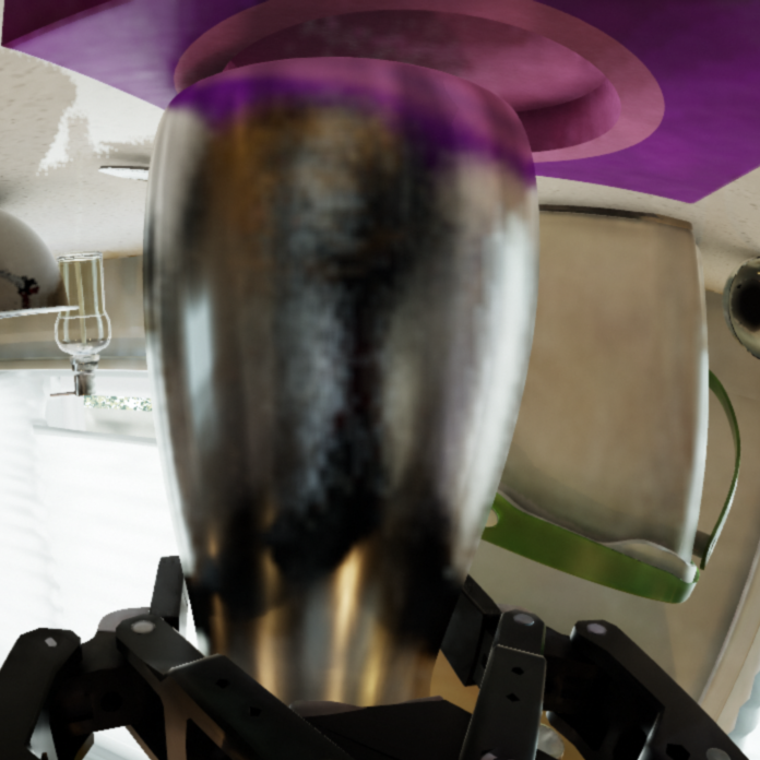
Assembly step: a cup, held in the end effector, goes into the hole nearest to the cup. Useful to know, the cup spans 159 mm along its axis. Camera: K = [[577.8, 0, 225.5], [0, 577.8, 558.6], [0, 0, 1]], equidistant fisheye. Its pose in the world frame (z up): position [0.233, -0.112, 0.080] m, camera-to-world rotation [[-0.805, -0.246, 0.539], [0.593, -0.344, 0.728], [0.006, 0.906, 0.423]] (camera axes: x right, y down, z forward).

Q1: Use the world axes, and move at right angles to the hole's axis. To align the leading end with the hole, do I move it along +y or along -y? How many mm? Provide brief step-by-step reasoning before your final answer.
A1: Move right ≈ 16.9 mm, along [-0.93, 0.36, 0.00]
Move farther from the camera ≈ 0.6 mm, along [0.36, 0.93, 0.00]
y: 16.9 × 0.36 + 0.6 × 0.93 = 6.6 mm
Final answer: +y, 6.6 mm
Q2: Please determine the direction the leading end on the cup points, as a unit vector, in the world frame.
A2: [-0.02, -0.06, -1.00]
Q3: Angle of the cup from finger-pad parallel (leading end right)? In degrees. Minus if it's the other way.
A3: -2
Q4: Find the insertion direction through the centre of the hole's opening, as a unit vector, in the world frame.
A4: [0.00, 0.00, -1.00]
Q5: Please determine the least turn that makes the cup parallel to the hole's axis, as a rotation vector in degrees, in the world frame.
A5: [4, -1, 0]
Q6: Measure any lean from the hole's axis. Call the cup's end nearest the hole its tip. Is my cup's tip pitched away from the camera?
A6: No.
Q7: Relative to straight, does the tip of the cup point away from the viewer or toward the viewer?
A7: toward
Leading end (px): [344, 112]
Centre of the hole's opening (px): [422, 102]
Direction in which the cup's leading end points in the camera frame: [-0.03, -0.88, -0.48]
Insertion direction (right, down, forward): [-0.01, -0.91, -0.42]
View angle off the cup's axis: 75°
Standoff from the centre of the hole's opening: 3.5 mm
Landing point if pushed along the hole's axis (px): [344, 98]
